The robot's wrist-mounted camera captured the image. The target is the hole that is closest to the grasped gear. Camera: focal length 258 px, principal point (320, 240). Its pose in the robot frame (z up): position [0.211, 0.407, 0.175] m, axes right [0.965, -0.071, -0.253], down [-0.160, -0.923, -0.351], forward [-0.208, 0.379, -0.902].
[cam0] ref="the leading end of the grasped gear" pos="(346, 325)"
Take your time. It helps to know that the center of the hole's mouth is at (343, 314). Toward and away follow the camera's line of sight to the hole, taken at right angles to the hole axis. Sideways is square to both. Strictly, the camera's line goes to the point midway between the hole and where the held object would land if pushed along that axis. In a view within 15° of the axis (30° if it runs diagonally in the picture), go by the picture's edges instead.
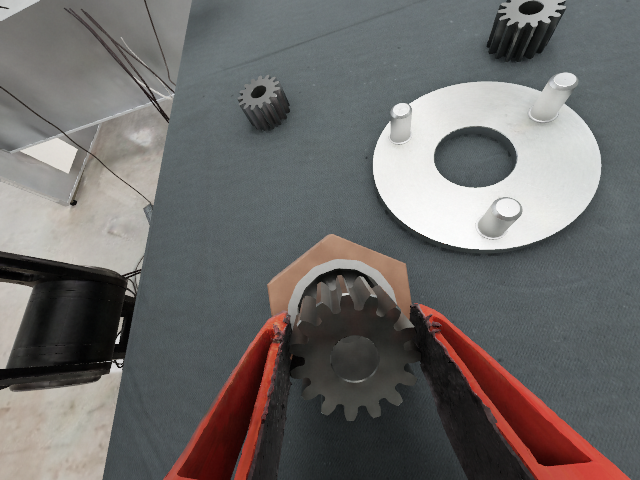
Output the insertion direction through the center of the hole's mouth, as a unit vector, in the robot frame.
[-0.26, 0.38, -0.89]
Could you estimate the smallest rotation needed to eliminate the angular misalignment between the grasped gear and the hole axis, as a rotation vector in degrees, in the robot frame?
[-5, 4, 3]
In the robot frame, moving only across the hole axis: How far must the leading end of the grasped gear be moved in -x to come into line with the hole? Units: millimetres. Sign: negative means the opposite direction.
-0.6
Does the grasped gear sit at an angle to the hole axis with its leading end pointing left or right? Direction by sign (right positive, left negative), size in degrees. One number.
5.6
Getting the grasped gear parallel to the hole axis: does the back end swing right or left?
right
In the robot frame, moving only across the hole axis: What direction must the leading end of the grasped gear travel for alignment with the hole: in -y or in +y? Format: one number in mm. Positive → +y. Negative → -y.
0.5
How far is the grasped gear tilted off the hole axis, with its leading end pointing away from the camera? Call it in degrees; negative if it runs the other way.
-3.2
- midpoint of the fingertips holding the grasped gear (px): (349, 329)
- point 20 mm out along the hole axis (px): (351, 329)
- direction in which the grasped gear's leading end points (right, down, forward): [0.01, -0.09, 1.00]
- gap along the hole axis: 13.0 mm
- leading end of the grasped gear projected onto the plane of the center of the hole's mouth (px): (342, 316)
